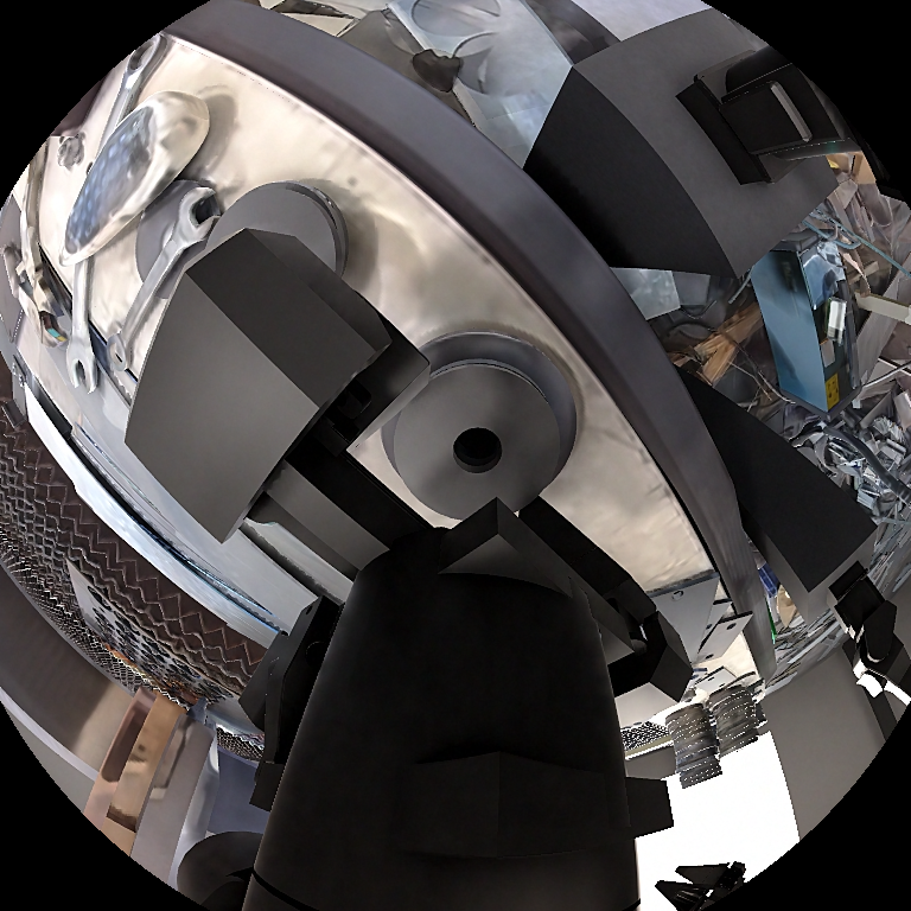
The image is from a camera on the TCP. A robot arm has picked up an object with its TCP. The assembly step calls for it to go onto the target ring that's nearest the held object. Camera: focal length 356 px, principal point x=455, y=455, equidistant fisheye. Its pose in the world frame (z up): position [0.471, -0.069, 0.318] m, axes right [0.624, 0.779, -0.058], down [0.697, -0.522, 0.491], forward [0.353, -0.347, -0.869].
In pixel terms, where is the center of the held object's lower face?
x=476, y=444
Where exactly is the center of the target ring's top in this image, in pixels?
x=478, y=439
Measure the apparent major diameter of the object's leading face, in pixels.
159 px
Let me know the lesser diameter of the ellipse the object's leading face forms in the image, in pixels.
148 px
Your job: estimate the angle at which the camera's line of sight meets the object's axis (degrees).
22 degrees
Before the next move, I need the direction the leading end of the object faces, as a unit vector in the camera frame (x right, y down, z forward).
[0.02, -0.40, 0.92]
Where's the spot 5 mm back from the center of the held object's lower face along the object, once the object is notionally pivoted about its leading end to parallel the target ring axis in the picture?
x=476, y=449
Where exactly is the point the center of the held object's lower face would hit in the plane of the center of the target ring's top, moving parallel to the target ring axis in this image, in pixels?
x=476, y=438
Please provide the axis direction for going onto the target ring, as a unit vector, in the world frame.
[0.00, 0.00, -1.00]
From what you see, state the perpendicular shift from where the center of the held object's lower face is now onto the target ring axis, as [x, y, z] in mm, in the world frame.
[0.7, 0.1, 0.0]
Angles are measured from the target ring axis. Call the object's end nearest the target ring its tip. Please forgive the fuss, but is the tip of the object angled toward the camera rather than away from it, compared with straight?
No
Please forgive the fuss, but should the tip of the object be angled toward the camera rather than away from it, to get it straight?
Yes
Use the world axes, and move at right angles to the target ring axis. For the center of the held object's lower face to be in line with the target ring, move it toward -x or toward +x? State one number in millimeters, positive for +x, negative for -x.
0.7
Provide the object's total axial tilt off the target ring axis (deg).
6 degrees
